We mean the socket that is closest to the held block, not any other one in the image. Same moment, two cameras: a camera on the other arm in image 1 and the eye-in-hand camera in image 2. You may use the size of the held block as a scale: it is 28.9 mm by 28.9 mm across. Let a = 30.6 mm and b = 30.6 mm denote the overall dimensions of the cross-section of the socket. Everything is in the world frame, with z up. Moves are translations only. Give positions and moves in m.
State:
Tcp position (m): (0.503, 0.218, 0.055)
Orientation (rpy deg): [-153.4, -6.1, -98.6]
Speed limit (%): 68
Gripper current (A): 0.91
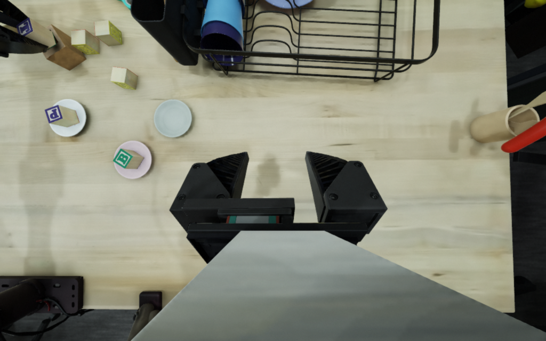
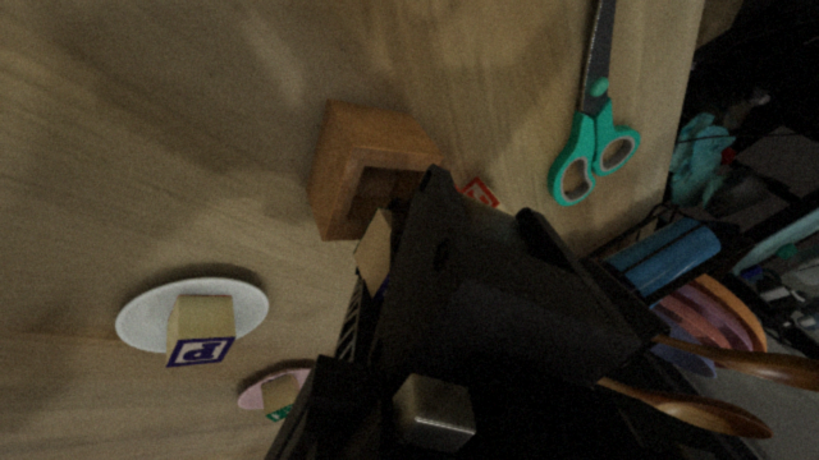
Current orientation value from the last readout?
[-153.4, -6.1, -98.6]
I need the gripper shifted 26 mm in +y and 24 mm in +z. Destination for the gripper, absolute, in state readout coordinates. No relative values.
(0.503, 0.244, 0.079)
